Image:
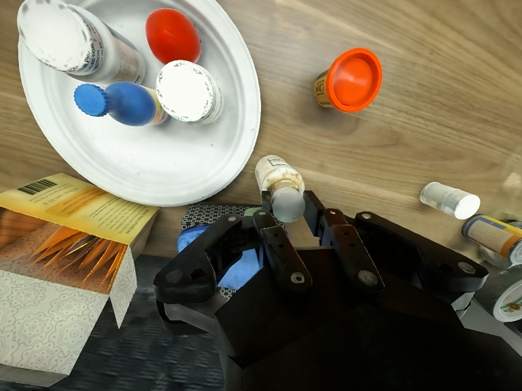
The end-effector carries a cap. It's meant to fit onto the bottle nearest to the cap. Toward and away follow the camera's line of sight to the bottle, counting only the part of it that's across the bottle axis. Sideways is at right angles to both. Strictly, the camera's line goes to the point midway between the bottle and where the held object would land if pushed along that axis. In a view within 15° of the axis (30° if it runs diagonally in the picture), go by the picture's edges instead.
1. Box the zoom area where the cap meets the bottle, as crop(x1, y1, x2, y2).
crop(230, 140, 330, 240)
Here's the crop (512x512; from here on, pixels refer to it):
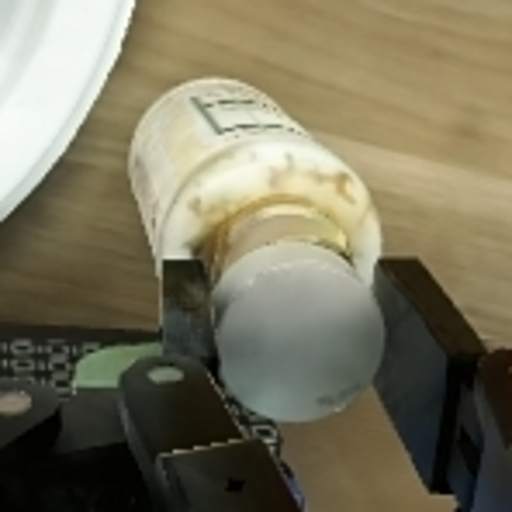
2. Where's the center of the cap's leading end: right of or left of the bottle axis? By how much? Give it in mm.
3.7 mm left
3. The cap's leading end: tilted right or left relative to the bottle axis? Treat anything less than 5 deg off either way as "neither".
neither
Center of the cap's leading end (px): (287, 321)
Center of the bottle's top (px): (297, 295)
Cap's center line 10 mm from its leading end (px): (298, 343)
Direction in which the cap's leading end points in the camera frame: [-0.06, -0.30, 0.95]
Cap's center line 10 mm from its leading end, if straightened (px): (302, 347)
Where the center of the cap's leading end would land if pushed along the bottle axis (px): (281, 311)
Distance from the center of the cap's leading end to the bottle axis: 3.8 mm
